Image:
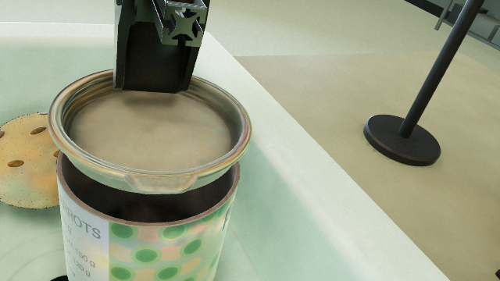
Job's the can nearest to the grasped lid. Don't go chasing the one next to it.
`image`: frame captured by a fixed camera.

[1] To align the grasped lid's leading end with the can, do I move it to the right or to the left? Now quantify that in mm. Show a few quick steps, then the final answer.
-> Bottom at (155, 134), can at (153, 158)
Gap along the axis ≈ 9.8 mm
Pushed straight in, it lands at (153, 156)
Its miss has a component of 1.0 px to the left
Scale that way ≈ 2.87 px/mm
Offset = 1.0 / 2.87 = 0.3 mm
=> 0.3 mm right
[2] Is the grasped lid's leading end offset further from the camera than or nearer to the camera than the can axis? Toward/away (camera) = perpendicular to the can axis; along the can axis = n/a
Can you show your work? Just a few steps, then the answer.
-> Bottom at (155, 134), can at (153, 158)
Gap along the axis ≈ 9.8 mm
Pushed straight in, it lands at (153, 156)
Its miss has a component of 2.2 px further from the camera
Scale that way ≈ 1.78 px/mm
Offset = 2.2 / 1.78 = 1.2 mm
=> Further
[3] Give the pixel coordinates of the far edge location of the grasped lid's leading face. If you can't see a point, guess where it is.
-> (158, 91)
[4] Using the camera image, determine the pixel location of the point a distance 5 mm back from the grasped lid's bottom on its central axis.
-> (156, 122)
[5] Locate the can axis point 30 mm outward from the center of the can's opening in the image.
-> (160, 85)
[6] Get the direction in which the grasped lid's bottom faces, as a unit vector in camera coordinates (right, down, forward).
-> [-0.20, 0.79, 0.57]
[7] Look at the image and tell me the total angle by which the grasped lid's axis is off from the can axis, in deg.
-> 0
